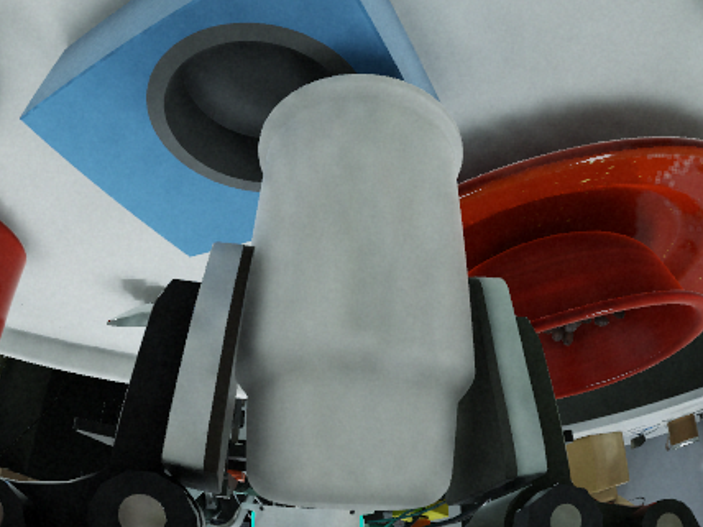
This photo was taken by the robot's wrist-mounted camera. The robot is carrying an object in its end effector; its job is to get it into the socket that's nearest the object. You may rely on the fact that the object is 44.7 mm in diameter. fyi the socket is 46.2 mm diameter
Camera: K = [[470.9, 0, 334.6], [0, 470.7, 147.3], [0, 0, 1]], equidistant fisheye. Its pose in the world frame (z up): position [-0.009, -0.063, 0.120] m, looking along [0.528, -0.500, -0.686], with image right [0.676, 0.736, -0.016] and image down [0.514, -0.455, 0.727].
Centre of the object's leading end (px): [360, 154]
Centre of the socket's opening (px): [256, 121]
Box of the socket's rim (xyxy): [163, 40, 353, 182]
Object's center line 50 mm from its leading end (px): [353, 377]
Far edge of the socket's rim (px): [258, 182]
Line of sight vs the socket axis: 44°
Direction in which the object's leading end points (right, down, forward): [0.06, -0.69, 0.72]
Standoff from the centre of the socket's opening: 10.4 mm
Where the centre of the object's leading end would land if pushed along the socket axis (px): [359, 122]

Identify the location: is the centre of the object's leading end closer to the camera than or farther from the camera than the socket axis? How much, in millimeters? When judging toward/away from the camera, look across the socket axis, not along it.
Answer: Closer, 2.6 mm

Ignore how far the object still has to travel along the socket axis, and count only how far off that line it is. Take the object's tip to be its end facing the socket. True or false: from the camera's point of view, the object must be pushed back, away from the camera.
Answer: True

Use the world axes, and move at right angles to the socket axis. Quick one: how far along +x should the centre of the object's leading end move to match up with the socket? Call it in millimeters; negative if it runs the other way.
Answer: -16.5

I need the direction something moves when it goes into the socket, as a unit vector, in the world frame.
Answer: [0.00, 0.00, -1.00]

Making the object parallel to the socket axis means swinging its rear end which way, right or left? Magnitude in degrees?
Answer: Right, 3°

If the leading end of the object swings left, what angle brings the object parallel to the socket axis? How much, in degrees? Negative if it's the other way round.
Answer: +3

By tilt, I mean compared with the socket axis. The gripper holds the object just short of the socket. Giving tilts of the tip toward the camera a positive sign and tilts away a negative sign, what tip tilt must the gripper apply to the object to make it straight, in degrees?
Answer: +3°

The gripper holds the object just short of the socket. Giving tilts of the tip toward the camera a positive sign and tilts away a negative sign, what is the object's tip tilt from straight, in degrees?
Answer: -3°
